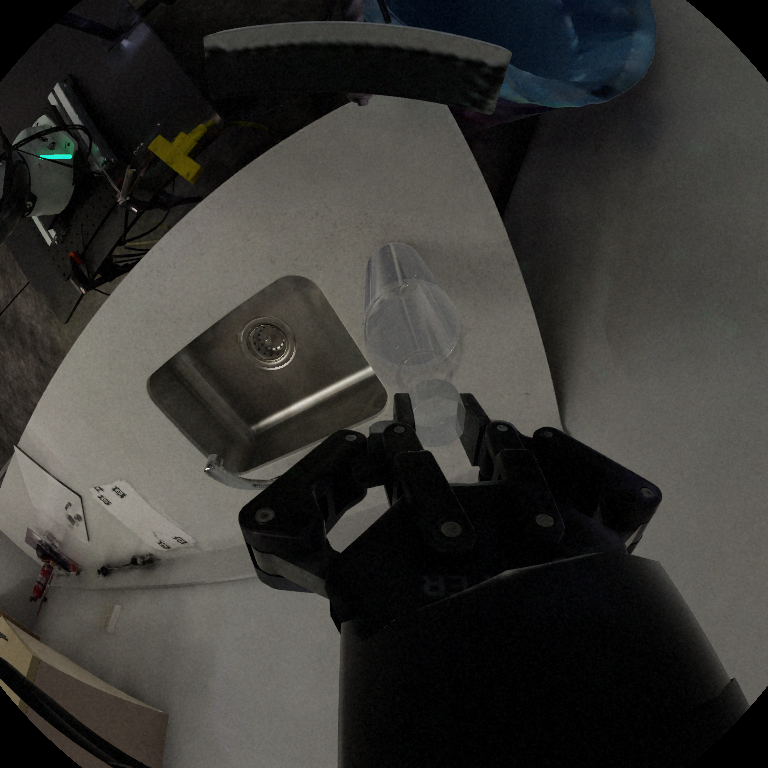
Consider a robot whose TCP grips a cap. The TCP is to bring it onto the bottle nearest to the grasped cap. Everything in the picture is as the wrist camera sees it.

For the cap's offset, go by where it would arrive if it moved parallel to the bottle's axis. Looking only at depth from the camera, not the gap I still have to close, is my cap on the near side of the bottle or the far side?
It's on the far side.
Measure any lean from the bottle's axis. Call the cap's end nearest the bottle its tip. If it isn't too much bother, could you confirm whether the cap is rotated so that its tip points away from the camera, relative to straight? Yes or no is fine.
Yes
